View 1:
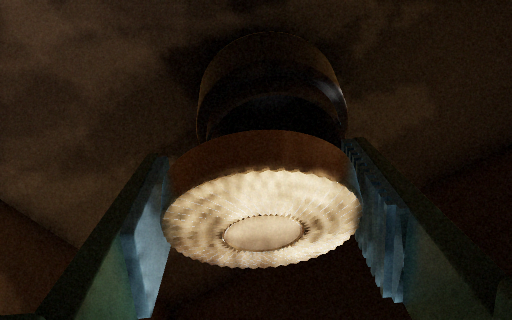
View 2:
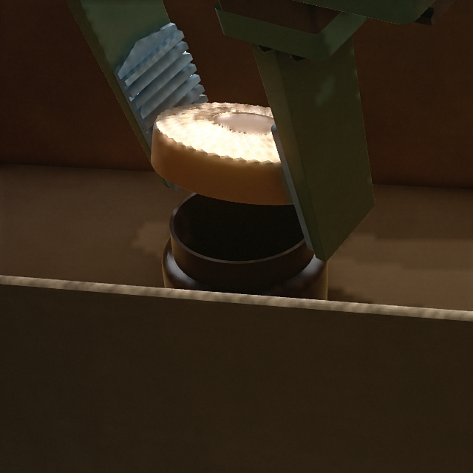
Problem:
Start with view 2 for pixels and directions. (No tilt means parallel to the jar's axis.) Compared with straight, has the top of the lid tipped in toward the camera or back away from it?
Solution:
It has tipped 10.9 degrees back away from the camera.

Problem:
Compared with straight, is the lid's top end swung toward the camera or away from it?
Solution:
The top end is swung away from the camera.

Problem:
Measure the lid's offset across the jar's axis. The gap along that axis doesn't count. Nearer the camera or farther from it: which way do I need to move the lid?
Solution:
Farther from it.

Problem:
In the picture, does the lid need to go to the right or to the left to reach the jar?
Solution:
It needs to go to the left.

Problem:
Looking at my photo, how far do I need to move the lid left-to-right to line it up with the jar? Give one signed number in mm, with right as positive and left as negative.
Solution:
-1.6 mm

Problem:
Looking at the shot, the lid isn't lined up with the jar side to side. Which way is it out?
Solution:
Right

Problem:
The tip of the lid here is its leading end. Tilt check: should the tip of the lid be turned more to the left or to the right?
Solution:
right

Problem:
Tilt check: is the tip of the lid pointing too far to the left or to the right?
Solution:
left
